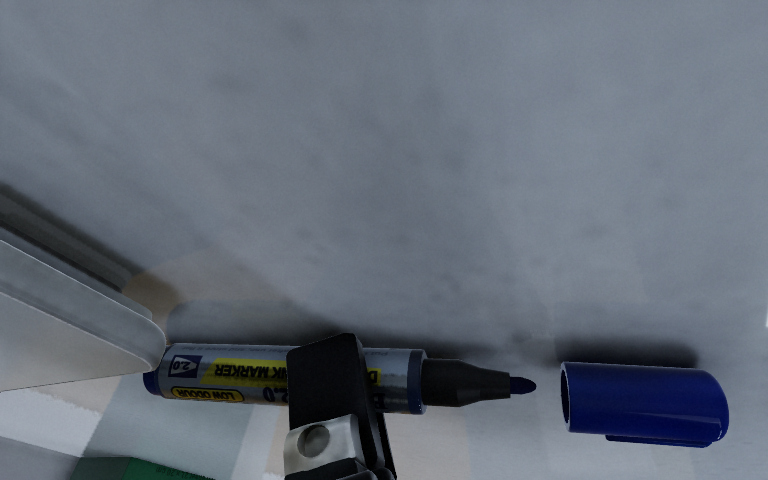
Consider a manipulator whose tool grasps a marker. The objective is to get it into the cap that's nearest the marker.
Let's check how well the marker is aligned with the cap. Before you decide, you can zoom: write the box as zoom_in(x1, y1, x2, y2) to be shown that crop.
zoom_in(440, 290, 630, 480)
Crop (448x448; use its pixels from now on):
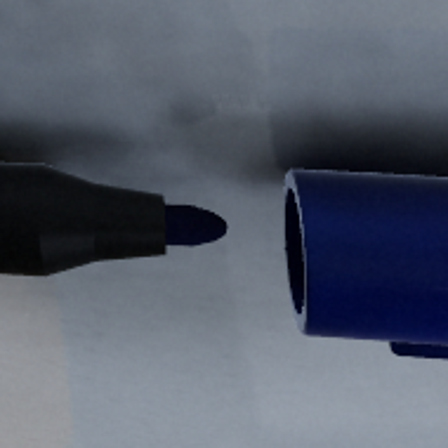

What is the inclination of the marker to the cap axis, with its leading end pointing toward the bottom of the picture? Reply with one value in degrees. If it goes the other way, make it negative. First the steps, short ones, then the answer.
Leading end at (228, 227)
20 mm back along its center line: (52, 219)
If it were straight, that would be at (52, 217)
The difference has a component of 2.2 px toward the bottom of the picture
At about 8.72 px/mm, that's 2.2 / 8.72 = 0.3 mm
Its back end leans asin(0.3 / 20) = 1° that way, so its leading end points toward the top of the picture
Answer: -1

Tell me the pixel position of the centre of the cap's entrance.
(294, 250)

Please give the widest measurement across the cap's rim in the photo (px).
128 px

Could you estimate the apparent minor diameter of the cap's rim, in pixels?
17 px

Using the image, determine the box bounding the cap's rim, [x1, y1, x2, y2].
[285, 187, 304, 314]

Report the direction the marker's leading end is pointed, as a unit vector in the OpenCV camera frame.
[0.97, -0.04, -0.25]

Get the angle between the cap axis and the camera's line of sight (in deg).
83°

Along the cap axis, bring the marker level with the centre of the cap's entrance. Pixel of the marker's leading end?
(293, 230)

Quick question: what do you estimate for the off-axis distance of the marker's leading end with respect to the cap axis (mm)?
2.1 mm
